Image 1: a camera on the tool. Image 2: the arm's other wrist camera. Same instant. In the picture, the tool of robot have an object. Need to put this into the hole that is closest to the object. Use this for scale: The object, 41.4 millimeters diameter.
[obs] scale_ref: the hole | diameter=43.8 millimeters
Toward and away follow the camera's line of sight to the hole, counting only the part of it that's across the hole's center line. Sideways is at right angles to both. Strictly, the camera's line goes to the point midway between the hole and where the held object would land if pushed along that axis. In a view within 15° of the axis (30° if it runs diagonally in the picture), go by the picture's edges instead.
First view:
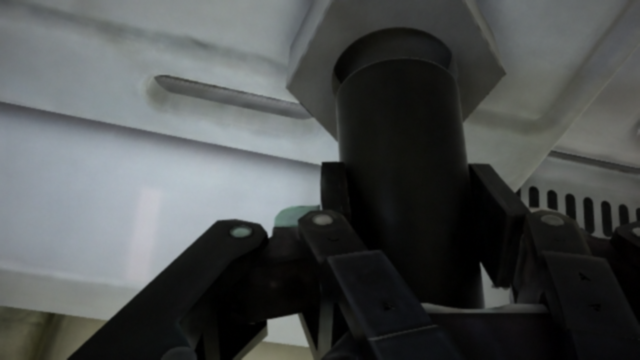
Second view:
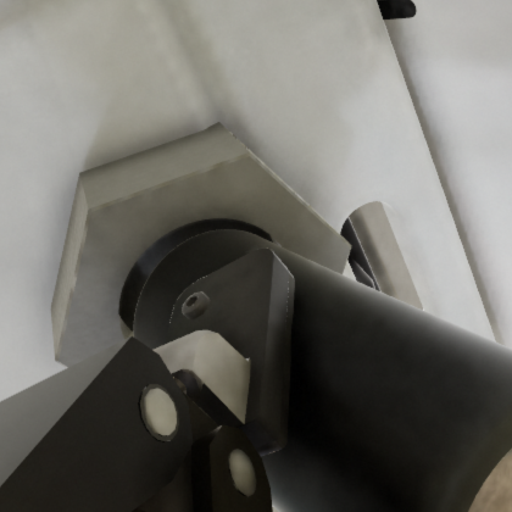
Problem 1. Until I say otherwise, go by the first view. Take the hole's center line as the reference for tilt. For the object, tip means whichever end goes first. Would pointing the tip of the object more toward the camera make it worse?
Yes
